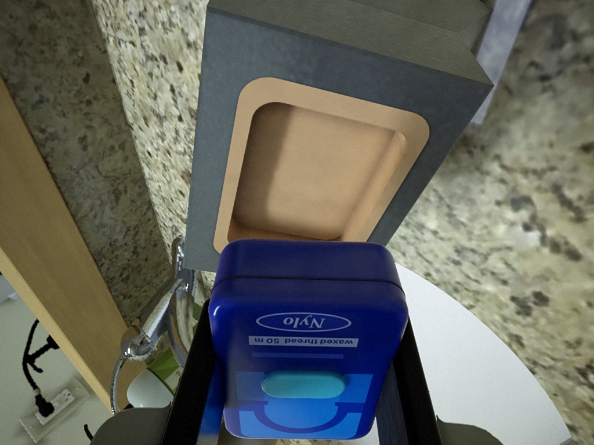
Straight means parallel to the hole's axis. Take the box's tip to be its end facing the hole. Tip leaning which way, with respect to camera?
Away from the camera.

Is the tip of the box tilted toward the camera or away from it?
away

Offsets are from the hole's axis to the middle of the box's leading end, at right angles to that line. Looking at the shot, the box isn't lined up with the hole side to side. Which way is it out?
Left

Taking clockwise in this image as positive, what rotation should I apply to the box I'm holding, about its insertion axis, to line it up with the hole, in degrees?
+13°

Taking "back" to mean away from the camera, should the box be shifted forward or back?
forward

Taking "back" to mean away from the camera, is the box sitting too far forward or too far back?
too far back

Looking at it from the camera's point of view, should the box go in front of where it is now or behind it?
front
